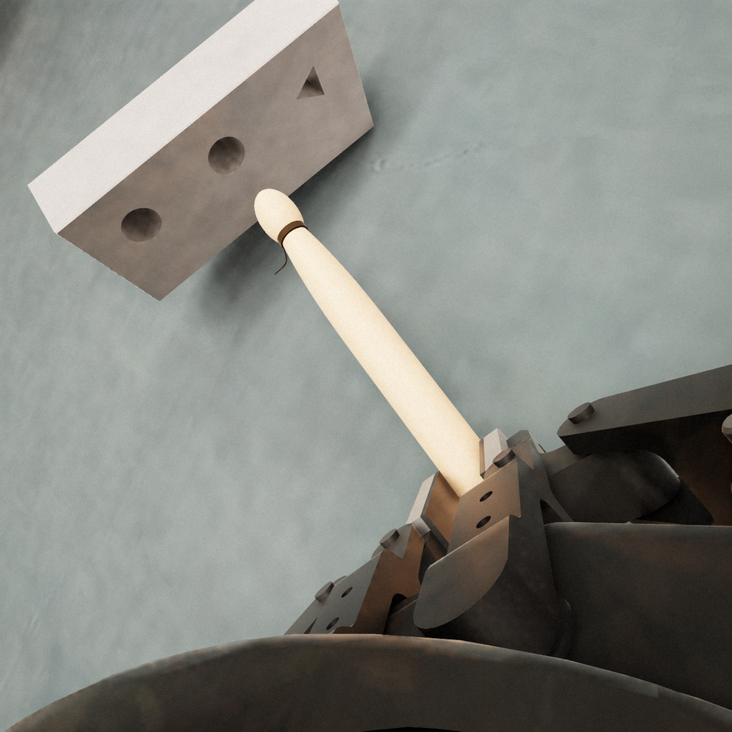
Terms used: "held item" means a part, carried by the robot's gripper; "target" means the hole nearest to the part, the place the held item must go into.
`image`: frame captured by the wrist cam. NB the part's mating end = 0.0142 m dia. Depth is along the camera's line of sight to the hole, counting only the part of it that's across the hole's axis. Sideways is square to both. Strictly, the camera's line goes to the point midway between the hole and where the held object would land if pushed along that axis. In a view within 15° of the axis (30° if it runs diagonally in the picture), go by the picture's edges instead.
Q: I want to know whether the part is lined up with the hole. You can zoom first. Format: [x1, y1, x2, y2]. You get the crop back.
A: [120, 120, 360, 360]
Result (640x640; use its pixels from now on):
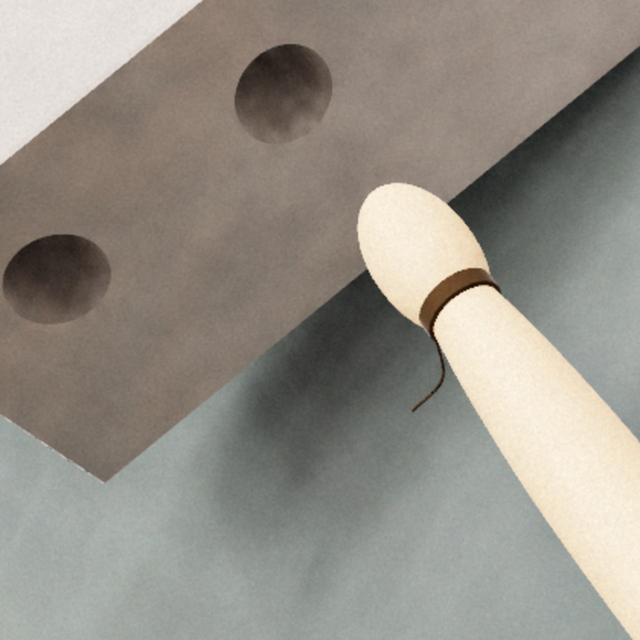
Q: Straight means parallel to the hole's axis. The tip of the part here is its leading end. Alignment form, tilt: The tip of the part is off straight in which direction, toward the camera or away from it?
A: The tip is off straight by 9° toward the camera.
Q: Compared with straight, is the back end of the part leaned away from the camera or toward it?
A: Away from the camera
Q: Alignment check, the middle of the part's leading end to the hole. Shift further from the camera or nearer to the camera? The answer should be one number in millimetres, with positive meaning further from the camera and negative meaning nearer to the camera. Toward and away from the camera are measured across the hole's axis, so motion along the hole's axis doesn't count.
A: 2
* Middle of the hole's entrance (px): [284, 95]
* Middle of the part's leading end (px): [377, 197]
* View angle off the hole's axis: 40°
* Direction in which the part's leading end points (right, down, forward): [-0.58, -0.78, 0.22]
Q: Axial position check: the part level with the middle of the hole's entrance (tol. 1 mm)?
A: No
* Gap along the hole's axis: 28 mm
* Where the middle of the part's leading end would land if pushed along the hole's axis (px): [278, 84]
